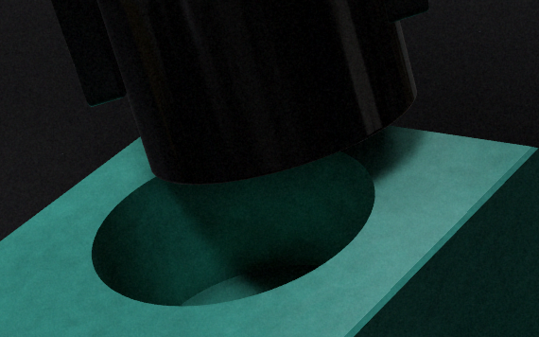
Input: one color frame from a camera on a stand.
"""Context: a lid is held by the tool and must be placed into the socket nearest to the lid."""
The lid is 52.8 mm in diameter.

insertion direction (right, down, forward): [0.27, 0.79, 0.55]
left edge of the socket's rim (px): (91, 254)
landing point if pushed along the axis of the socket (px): (287, 153)
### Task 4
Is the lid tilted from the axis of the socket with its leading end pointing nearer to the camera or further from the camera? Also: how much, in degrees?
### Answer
nearer, 10.5 degrees
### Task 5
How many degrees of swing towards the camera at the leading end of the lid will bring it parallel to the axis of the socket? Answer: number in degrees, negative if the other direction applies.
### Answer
-10.5
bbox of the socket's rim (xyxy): [91, 142, 374, 305]
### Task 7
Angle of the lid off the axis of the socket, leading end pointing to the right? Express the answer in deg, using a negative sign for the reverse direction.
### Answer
1.7
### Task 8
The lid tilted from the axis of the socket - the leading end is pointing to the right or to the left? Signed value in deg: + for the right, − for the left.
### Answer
1.7
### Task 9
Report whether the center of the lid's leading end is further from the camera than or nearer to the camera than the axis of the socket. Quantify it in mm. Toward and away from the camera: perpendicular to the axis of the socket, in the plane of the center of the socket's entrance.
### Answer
further, 18 mm
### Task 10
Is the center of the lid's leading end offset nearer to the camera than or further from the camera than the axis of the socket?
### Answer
further
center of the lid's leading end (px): (280, 127)
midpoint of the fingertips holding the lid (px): (262, 65)
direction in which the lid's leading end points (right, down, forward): [0.30, 0.87, 0.39]
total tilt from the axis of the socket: 10.6 degrees
